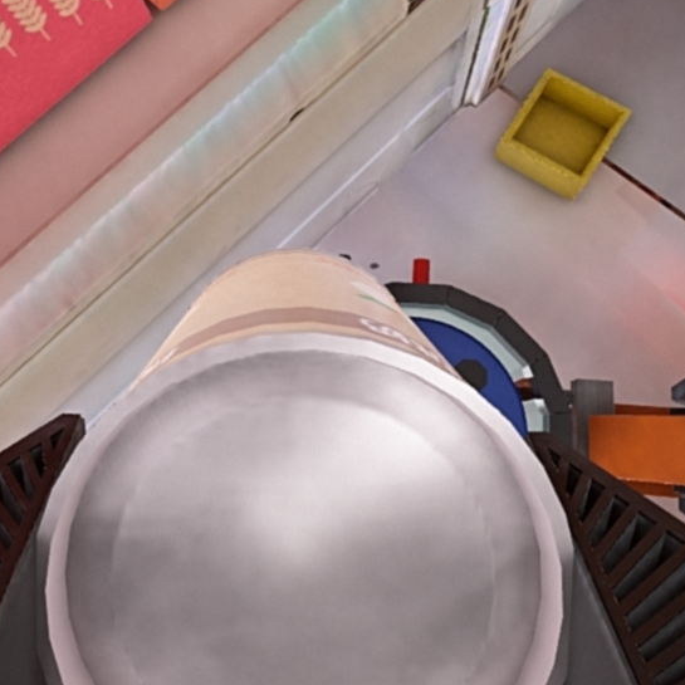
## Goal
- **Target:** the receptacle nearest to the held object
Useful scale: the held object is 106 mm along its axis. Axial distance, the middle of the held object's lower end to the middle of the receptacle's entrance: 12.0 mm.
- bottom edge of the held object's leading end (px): (295, 485)
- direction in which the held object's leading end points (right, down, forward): [0.02, -0.09, 1.00]
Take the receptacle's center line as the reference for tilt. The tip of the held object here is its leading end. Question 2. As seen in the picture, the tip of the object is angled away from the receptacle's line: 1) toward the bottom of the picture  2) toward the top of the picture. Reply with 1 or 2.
2
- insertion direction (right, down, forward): [0.12, 0.26, 0.96]
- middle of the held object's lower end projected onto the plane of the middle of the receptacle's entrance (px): (298, 372)
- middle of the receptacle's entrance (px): (415, 430)
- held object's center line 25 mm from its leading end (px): (295, 396)
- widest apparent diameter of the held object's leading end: 243 px
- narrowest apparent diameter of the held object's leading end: 236 px
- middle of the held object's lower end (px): (294, 367)
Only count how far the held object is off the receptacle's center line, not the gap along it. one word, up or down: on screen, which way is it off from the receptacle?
up
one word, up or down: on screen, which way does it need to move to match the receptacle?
down
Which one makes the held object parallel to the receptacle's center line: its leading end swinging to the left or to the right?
right
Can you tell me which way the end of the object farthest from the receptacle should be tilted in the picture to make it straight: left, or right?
Left
